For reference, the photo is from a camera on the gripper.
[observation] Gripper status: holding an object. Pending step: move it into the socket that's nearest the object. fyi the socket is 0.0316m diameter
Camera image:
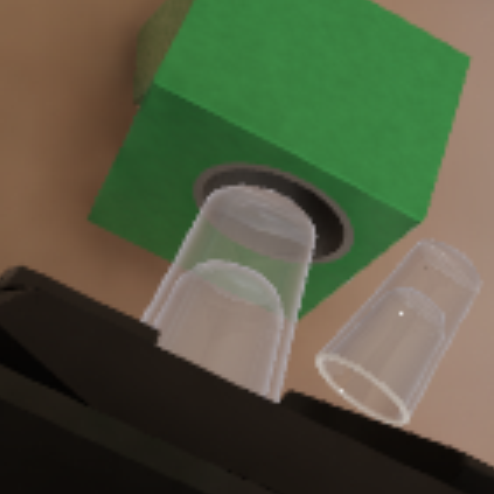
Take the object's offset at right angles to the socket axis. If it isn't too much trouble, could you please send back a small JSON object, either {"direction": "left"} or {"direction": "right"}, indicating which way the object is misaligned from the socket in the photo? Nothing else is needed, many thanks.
{"direction": "left"}
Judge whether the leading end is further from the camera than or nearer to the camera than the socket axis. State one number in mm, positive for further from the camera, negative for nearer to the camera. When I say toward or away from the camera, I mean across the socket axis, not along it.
-0.5
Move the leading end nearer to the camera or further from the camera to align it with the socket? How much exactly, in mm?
0.5 mm further
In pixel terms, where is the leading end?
(260,220)
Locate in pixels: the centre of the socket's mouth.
(272,216)
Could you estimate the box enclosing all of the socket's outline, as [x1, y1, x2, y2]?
[202, 169, 343, 258]
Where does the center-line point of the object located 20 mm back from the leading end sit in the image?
(231,297)
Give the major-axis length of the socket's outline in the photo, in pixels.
150
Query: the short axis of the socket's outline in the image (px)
76
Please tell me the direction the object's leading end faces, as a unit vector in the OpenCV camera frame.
[0.34, -0.84, 0.43]
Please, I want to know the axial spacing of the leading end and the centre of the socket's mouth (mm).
2.2
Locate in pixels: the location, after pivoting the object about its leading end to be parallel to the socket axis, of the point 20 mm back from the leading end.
(228,300)
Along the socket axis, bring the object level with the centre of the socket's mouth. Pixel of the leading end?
(264,211)
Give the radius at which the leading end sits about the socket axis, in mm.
2.0
